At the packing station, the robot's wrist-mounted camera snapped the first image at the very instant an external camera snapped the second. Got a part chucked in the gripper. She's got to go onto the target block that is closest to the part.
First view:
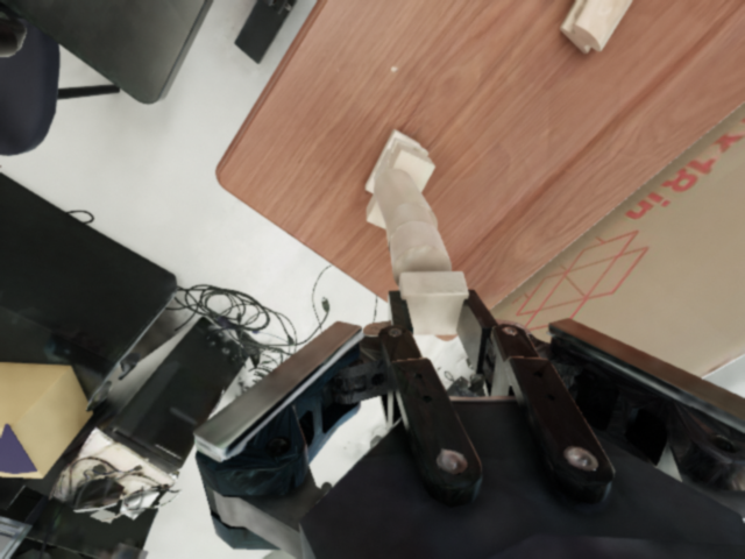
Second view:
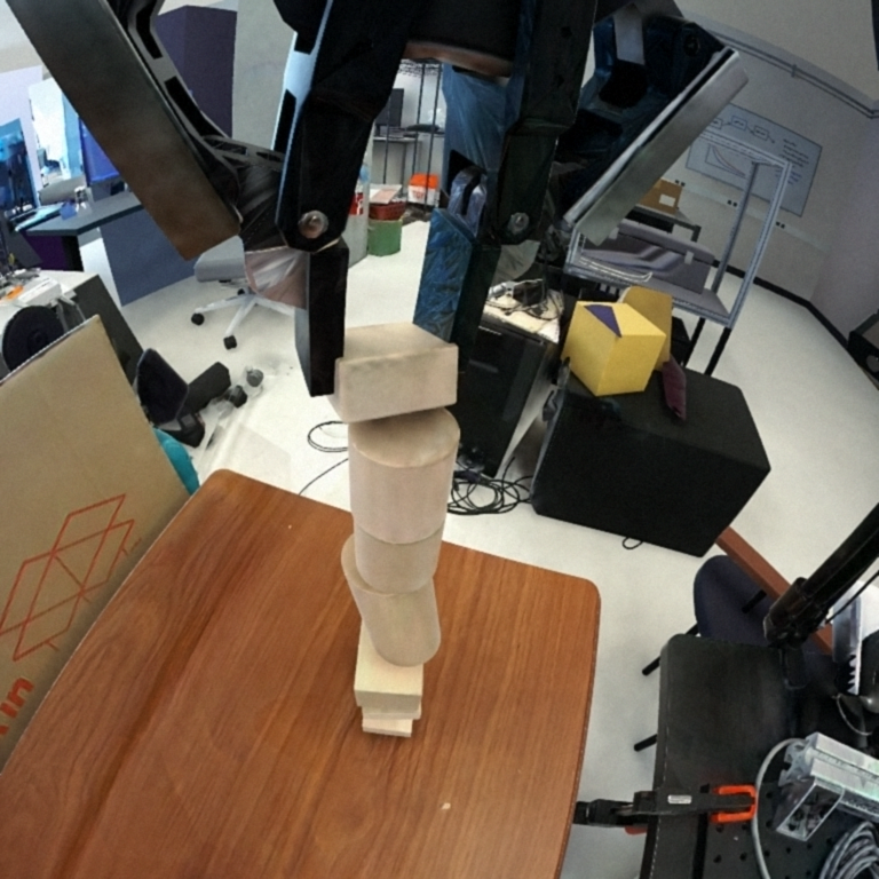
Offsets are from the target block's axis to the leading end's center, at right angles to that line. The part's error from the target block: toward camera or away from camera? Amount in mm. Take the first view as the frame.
Away from camera, 9.4 mm.

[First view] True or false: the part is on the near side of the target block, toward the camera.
False

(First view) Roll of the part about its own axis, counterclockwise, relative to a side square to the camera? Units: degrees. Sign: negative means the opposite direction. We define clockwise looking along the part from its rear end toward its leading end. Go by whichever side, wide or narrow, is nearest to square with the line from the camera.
-12

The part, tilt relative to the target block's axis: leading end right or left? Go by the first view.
right

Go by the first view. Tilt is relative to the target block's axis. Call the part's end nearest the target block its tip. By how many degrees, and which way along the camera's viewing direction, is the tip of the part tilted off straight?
13° toward the camera

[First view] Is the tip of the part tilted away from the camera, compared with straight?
No
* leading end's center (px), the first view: (428, 292)
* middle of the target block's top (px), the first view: (422, 272)
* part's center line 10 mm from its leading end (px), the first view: (430, 308)
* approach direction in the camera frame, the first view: [-0.02, -0.51, 0.86]
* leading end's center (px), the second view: (383, 393)
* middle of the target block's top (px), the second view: (404, 426)
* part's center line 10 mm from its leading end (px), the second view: (382, 356)
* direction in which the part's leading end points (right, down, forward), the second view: [-0.02, 0.89, 0.47]
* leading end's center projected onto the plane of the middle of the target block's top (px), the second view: (382, 407)
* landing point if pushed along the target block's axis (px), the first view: (426, 287)

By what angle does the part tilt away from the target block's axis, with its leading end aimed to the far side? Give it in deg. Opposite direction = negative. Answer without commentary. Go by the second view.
-13

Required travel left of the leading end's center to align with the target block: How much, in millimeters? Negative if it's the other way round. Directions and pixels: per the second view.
-5.9

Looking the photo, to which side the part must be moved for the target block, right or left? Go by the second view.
Right
